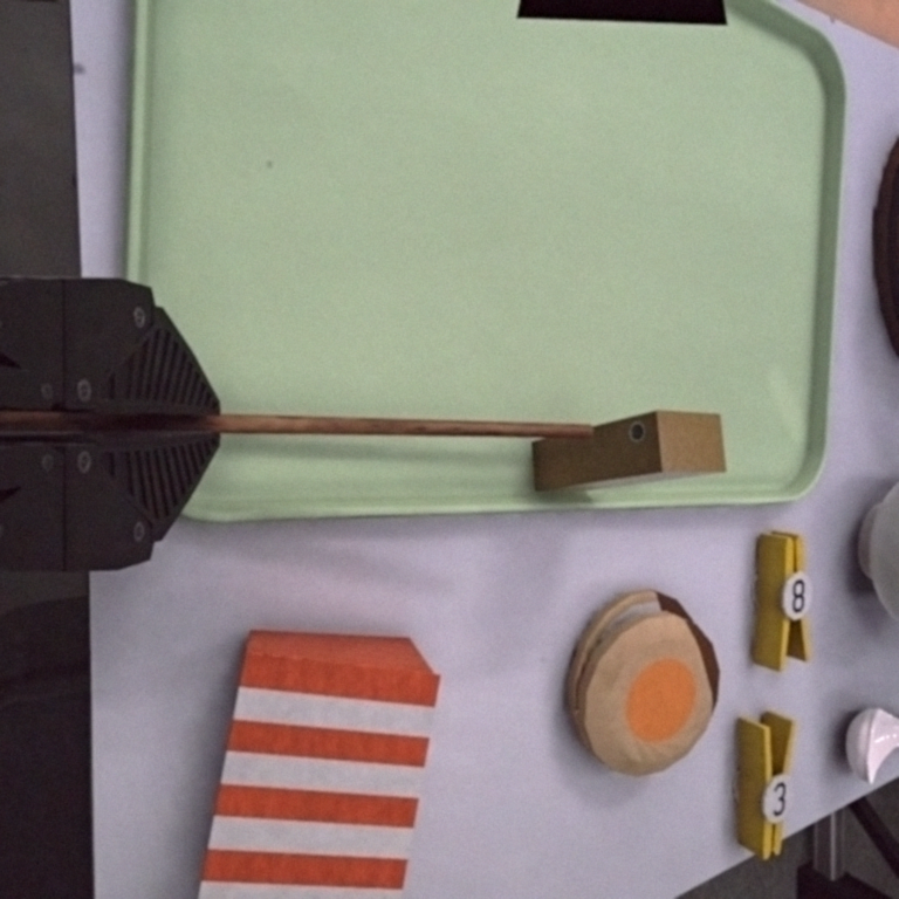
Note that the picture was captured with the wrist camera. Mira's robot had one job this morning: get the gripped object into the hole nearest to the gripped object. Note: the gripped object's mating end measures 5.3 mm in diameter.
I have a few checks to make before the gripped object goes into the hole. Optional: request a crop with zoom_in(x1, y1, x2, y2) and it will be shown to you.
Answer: zoom_in(500, 330, 690, 520)
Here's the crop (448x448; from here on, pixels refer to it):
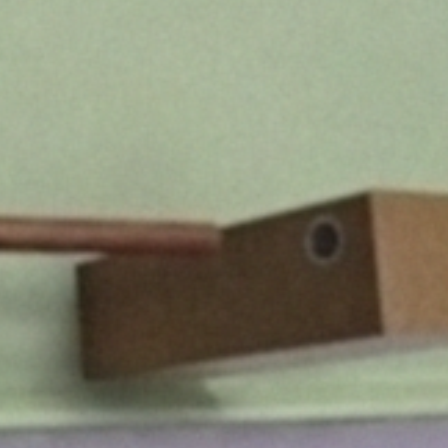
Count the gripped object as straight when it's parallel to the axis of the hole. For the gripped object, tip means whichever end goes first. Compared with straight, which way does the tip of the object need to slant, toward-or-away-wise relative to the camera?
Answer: Away from the camera
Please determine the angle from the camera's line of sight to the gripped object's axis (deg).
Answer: 61
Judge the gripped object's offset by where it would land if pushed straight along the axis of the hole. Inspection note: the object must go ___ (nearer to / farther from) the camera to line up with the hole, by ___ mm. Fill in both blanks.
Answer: Nearer to, 8.2 mm
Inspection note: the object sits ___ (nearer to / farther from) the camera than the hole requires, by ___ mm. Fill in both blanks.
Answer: Farther from, 8.2 mm
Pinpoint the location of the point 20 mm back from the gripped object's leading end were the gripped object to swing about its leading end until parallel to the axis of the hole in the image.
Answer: (111, 234)
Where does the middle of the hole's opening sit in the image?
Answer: (324, 240)
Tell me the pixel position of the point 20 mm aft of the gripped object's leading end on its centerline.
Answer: (95, 236)
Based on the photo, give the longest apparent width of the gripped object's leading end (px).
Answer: 34
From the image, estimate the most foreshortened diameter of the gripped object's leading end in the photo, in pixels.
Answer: 17
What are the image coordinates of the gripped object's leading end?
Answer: (214, 238)
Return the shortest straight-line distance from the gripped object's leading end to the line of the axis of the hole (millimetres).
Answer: 8.2
